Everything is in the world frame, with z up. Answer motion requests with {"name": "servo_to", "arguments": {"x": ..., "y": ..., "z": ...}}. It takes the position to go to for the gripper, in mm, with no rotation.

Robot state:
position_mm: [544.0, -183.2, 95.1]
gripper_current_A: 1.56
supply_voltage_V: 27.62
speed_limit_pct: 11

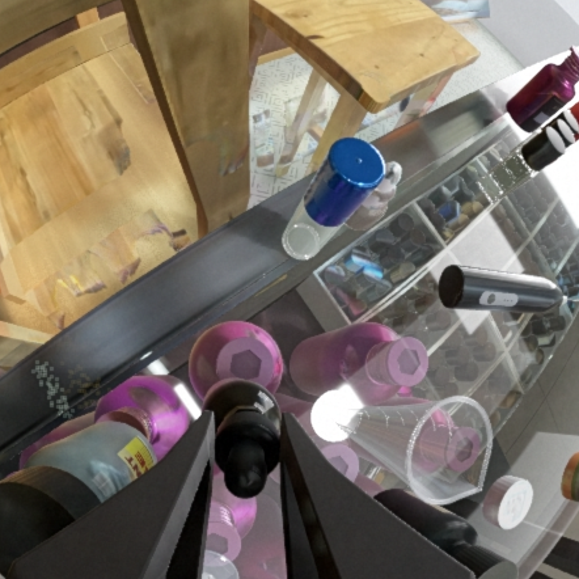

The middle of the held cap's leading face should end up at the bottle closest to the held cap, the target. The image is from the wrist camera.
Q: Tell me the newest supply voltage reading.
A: 27.62 V
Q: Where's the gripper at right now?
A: [544.0, -183.2, 95.1]
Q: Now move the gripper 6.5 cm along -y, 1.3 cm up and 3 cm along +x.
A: {"name": "servo_to", "arguments": {"x": 574.0, "y": -248.2, "z": 108.1}}
